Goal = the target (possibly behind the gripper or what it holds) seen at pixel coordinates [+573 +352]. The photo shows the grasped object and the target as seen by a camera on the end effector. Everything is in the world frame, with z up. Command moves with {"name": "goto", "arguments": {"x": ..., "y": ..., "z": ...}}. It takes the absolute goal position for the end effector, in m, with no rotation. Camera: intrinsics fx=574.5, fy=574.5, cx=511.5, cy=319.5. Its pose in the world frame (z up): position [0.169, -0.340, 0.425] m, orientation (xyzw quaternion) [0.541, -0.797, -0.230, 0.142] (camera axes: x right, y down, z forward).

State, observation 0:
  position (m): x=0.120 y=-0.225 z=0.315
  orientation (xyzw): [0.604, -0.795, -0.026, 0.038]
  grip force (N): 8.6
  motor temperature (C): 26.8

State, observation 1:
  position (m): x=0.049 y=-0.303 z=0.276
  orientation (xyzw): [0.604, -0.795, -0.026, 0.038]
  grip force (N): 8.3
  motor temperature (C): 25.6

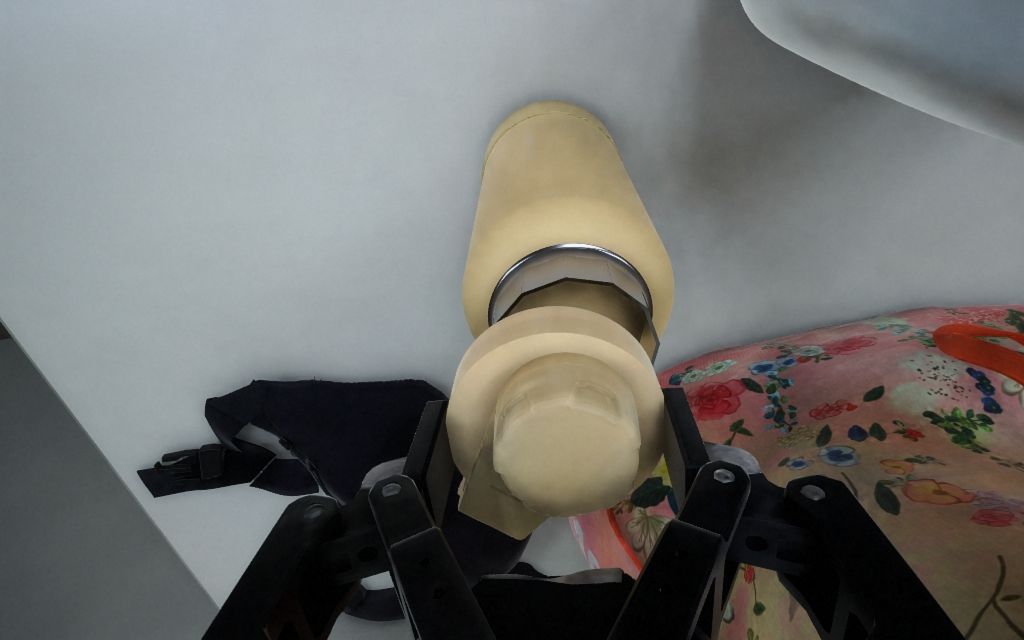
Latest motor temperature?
25.6 C
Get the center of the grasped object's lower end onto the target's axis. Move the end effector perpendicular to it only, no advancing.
{"name": "goto", "arguments": {"x": 0.050, "y": -0.312, "z": 0.276}}
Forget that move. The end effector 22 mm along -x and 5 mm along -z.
{"name": "goto", "arguments": {"x": 0.027, "y": -0.303, "z": 0.271}}
